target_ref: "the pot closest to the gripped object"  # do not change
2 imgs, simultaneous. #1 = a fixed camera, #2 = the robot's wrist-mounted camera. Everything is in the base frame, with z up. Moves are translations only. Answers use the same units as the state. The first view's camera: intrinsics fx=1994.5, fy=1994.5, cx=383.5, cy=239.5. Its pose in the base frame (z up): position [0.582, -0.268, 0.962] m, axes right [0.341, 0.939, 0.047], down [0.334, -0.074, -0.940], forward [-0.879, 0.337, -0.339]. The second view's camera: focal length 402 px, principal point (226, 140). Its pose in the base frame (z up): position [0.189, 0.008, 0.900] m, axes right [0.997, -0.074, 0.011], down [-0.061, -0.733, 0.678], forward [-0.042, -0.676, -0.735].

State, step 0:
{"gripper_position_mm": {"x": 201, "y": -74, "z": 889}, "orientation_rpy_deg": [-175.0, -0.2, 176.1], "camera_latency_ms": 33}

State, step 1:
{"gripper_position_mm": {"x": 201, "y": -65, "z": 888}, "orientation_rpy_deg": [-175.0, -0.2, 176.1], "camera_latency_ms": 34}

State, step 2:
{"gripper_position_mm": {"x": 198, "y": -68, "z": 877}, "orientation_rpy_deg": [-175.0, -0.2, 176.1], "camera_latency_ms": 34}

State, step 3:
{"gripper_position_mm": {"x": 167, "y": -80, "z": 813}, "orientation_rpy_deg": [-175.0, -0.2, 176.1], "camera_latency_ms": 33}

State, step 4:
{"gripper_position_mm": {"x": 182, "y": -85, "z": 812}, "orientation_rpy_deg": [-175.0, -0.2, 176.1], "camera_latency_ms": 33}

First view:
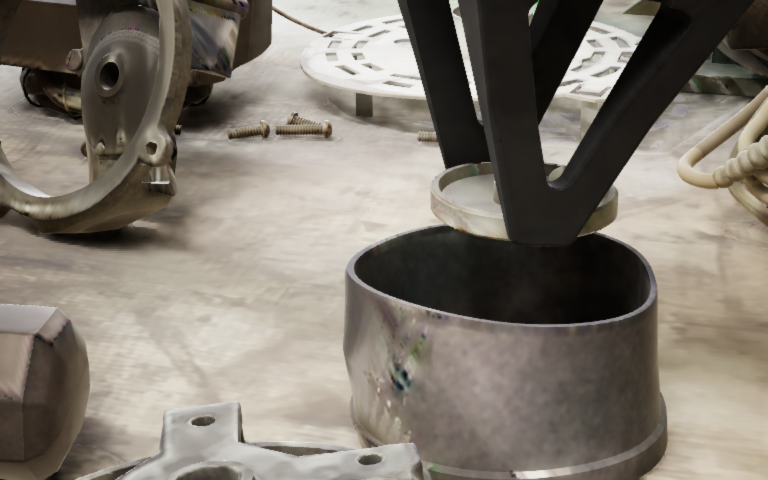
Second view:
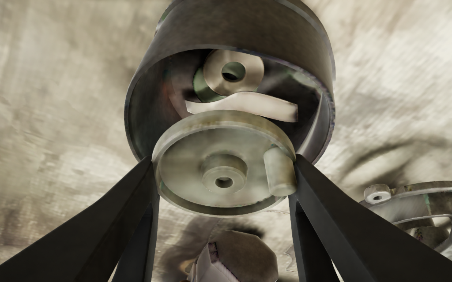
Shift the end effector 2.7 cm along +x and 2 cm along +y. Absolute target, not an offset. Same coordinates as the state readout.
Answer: {"x": 209, "y": -65, "z": 812}
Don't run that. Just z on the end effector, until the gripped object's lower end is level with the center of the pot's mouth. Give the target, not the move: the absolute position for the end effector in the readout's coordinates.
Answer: {"x": 182, "y": -85, "z": 798}
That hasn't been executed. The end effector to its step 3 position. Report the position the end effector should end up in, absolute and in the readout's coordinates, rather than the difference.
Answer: {"x": 167, "y": -80, "z": 813}
